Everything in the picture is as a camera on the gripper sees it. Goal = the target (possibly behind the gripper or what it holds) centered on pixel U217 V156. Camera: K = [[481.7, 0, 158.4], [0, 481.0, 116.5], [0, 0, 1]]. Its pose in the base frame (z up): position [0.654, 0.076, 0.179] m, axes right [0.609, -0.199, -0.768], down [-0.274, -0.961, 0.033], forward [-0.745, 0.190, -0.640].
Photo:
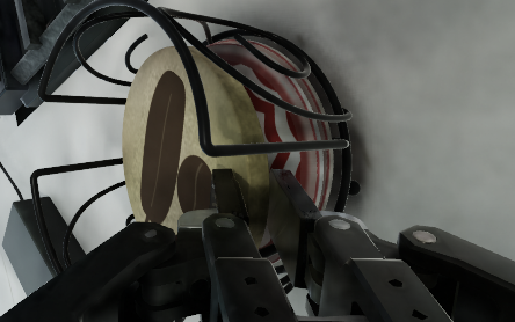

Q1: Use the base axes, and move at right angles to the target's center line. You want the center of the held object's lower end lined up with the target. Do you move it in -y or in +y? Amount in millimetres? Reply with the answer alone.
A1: 1.4 mm +y

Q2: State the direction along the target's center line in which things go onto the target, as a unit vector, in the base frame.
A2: [0.00, 0.00, -1.00]

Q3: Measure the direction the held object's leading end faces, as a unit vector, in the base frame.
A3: [0.19, -0.01, -0.98]

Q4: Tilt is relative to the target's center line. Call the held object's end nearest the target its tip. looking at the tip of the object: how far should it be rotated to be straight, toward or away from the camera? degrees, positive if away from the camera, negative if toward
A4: +11°

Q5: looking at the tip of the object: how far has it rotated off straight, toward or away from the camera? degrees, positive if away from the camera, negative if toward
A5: -11°

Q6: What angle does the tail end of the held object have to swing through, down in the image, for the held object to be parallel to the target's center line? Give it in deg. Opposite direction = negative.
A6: -1

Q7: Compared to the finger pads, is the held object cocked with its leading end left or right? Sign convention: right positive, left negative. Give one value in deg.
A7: 61

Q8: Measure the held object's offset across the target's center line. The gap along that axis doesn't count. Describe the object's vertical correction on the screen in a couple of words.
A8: Move it up

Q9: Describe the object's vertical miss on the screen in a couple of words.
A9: Too far down

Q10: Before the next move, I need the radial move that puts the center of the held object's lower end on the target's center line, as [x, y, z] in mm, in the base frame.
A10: [0.3, 1.4, 0.0]
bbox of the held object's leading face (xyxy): [138, 47, 270, 283]
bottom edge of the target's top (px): [233, 272]
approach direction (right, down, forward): [0.77, -0.03, 0.64]
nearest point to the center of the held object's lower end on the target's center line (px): [190, 160]
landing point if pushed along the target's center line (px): [217, 159]
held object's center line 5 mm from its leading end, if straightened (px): [182, 164]
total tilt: 11 deg
